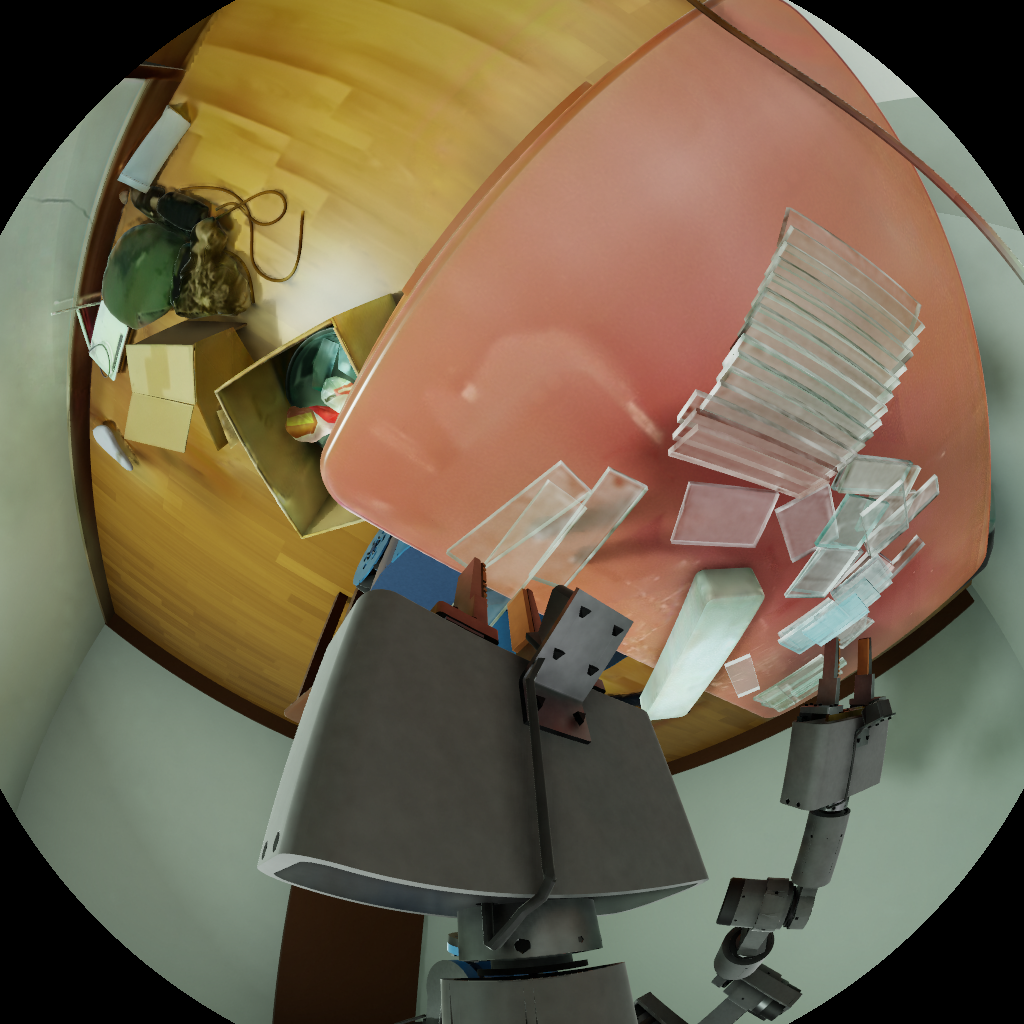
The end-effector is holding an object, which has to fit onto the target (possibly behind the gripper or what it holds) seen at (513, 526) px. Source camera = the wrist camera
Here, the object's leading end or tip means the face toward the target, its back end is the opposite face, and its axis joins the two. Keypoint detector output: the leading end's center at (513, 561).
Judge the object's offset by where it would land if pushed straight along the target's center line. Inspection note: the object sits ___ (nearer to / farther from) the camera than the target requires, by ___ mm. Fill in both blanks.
Farther from, 7.9 mm

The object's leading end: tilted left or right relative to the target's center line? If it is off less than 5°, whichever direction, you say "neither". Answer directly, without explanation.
Left

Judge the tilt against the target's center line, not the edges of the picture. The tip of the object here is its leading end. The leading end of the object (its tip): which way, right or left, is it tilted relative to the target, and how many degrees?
Left, 11°

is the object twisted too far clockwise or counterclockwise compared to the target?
counterclockwise

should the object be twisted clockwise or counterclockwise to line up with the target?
clockwise

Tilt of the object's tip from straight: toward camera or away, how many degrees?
Away, 19°

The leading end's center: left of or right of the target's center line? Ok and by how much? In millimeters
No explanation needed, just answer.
0.8 mm right
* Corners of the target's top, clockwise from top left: (445, 553), (561, 463), (592, 493), (476, 575)
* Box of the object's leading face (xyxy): [446, 478, 585, 632]
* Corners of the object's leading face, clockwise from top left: (548, 478), (585, 506), (483, 632), (446, 612)
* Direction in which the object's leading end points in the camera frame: [-0.16, -0.33, 0.93]
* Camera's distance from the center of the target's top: 22.5 cm
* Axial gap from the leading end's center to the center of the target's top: 20.2 mm
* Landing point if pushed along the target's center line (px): (514, 536)
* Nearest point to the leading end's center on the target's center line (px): (512, 550)
